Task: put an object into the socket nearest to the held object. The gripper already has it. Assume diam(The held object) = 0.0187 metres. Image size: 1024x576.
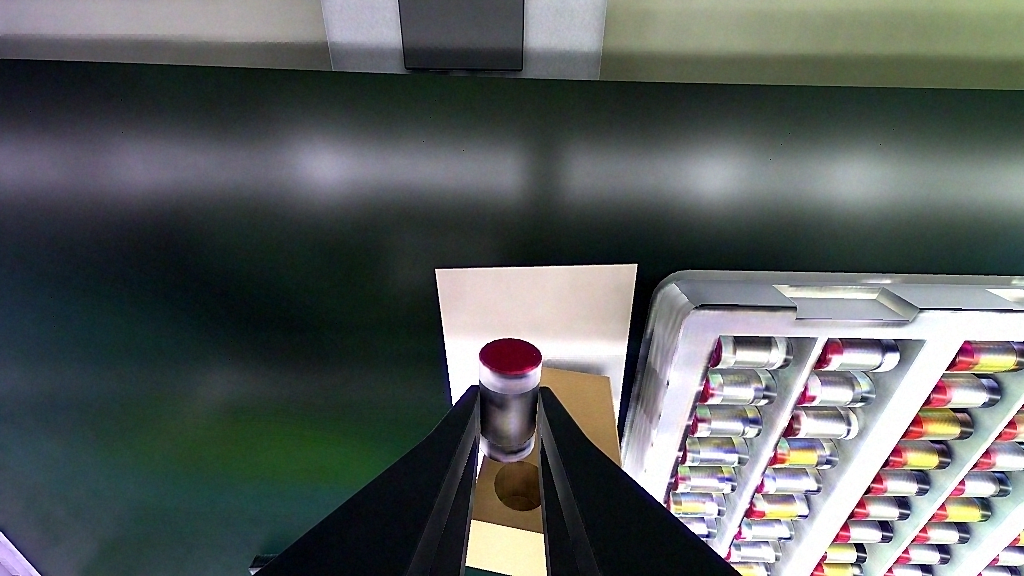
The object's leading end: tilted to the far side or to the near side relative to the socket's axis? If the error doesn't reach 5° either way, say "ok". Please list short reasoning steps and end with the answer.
Leading end at [506, 440]
30 mm back along its center line: [510, 364]
If it were straight, that would be at [511, 367]
The difference has a component of 2.8 px to the far side
At about 2.09 px/mm, that's 2.8 / 2.09 = 1.3 mm
Its rear end leans asin(1.3 / 30) = 2° that way, so its leading end points to the near side
So: ok

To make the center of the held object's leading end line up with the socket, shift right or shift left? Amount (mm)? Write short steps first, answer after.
Leading end at [506, 440], socket at [521, 484]
Gap along the axis ≈ 21.2 mm
Pushed straight in, it lands at [502, 483]
Its miss has a component of 18.6 px left
Scale that way ≈ 2.81 px/mm
Offset = 18.6 / 2.81 = 6.6 mm
So: Right, 6.6 mm

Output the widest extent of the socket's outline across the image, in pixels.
55 px

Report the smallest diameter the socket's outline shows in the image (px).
50 px

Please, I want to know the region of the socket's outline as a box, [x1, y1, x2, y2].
[494, 461, 548, 511]

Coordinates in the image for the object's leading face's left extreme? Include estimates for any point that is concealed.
[477, 437]

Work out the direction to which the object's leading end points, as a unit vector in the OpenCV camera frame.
[-0.05, 0.92, 0.39]

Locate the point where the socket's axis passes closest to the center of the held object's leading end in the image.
[526, 441]

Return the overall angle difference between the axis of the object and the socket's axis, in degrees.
3°
